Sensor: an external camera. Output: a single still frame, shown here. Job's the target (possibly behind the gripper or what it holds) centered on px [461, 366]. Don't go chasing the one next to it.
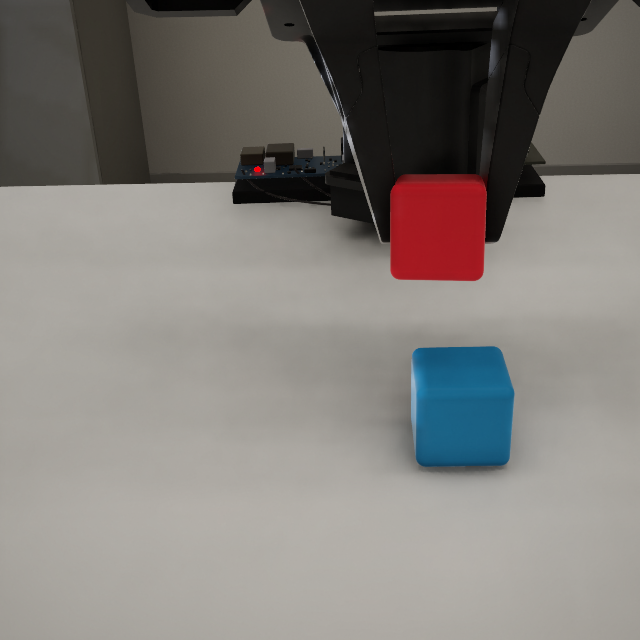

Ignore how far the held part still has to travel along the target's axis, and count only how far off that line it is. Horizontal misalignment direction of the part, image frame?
left
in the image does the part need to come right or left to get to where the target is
right
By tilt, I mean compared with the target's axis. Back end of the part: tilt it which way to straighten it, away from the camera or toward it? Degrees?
Toward the camera, 12°
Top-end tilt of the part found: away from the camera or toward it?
The top end is tilted 12° away from the camera.
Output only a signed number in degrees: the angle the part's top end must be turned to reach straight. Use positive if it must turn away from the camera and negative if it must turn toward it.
-12
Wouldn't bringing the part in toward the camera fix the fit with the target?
Yes
